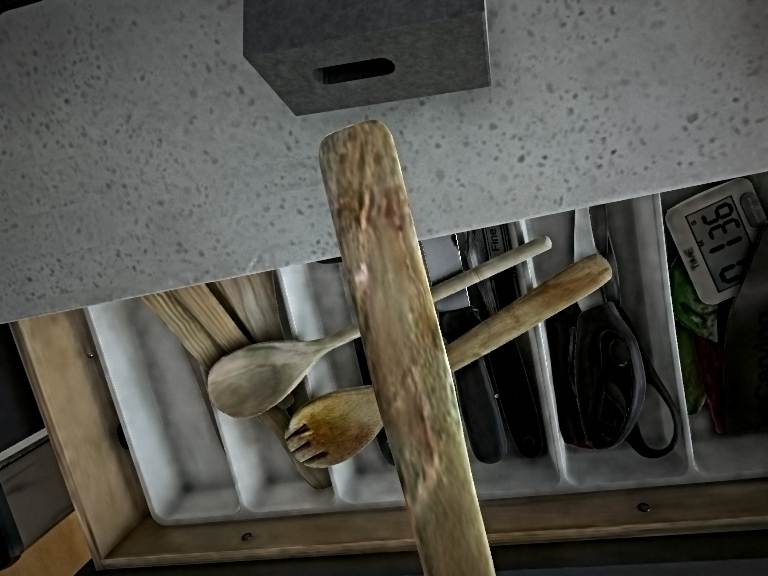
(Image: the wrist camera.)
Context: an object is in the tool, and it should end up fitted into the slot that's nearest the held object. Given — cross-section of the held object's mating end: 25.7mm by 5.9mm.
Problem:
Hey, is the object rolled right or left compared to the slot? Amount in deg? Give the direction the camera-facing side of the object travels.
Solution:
1° right
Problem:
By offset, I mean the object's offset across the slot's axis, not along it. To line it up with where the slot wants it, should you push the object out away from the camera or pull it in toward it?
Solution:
Push out
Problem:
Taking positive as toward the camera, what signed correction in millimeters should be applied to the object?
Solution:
-19.2 mm
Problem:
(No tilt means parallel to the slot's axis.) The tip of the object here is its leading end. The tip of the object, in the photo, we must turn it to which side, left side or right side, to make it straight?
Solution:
right
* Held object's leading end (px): (349, 126)
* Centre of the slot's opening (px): (353, 71)
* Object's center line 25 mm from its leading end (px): (367, 198)
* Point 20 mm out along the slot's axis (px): (354, 122)
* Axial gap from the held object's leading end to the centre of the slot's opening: 30.9 mm
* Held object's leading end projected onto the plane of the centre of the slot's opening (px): (347, 39)
